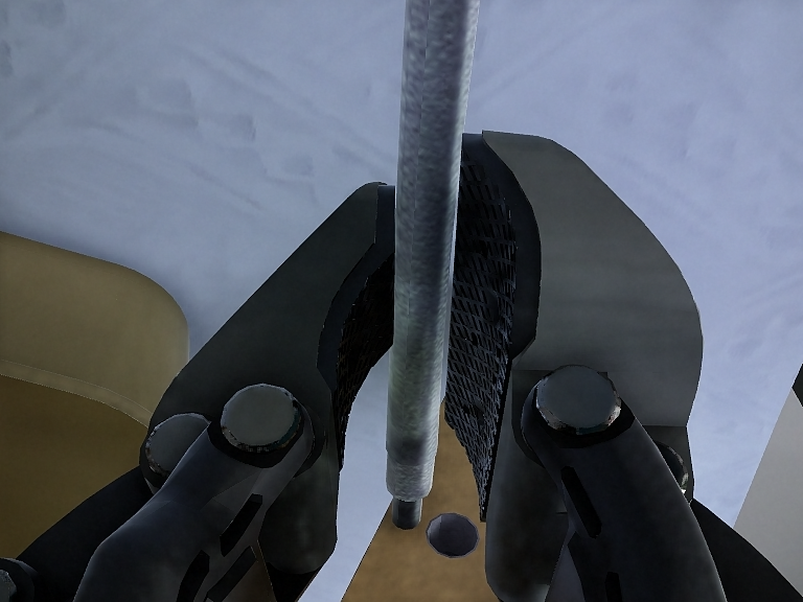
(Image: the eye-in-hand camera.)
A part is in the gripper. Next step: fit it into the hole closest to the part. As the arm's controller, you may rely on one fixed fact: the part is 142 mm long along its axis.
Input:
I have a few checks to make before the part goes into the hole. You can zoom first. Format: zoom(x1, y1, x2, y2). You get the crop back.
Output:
zoom(270, 390, 480, 600)
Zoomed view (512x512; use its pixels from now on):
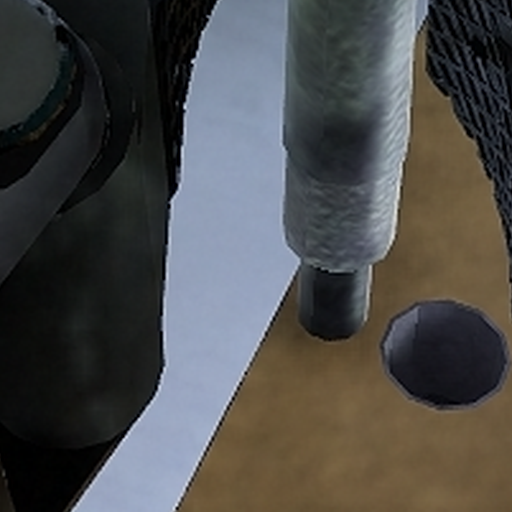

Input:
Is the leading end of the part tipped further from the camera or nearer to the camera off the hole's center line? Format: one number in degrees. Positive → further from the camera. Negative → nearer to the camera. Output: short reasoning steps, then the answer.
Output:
Leading end at [331, 312]
20 mm back along its center line: [344, 146]
If it were straight, that would be at [349, 156]
The difference has a component of 9.2 px further from the camera
At about 9.78 px/mm, that's 9.2 / 9.78 = 0.9 mm
Its tail end leans asin(0.9 / 20) = 3° that way, so its leading end points nearer to the camera
So: -3

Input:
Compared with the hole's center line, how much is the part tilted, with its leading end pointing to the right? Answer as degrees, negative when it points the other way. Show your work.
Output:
Leading end at [331, 312]
20 mm back along its center line: [344, 146]
If it were straight, that would be at [349, 156]
The difference has a component of 5.9 px to the left
At about 12.76 px/mm, that's 5.9 / 12.76 = 0.5 mm
Its tail end leans asin(0.5 / 20) = 1° that way, so its leading end points to the right
So: 1

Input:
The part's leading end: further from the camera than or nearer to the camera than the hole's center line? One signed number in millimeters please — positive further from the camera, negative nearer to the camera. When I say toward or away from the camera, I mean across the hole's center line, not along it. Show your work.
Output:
Leading end at [331, 312], hole at [445, 353]
Gap along the axis ≈ 1.9 mm
Pushed straight in, it lands at [330, 326]
Its miss has a component of 8.8 px further from the camera
Scale that way ≈ 9.87 px/mm
Offset = 8.8 / 9.87 = 0.9 mm
So: 0.9

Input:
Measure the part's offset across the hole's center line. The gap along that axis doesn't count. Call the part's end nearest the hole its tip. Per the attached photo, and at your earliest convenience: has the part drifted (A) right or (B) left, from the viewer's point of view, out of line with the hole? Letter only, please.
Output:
B

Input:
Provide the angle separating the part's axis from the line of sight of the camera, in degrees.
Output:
39

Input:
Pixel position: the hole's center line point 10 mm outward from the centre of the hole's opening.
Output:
[458, 279]

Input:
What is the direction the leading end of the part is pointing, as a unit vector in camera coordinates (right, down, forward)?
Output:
[-0.05, 0.81, 0.59]
